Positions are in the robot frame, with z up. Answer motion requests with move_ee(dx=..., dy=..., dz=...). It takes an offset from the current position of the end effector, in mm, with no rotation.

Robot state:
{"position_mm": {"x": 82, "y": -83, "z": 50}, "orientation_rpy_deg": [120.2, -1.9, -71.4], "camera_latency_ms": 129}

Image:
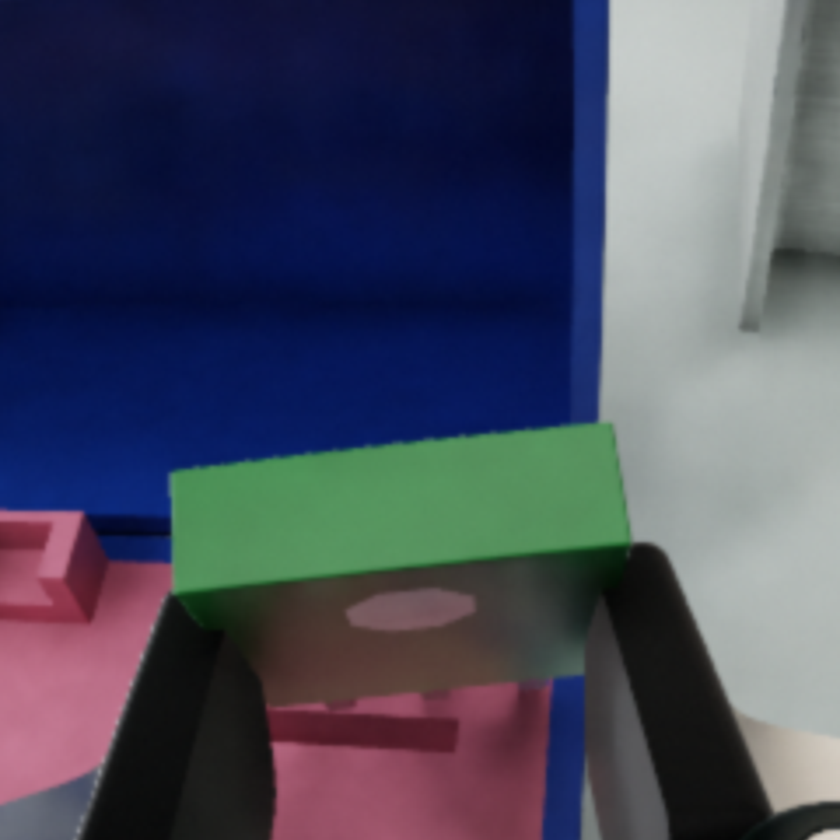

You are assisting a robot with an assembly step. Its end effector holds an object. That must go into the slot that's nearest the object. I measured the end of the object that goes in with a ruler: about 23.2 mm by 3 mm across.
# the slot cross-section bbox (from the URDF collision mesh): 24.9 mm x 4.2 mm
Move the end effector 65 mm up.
move_ee(dx=0, dy=0, dz=65)

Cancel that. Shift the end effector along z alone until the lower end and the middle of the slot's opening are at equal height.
move_ee(dx=0, dy=0, dz=-1)
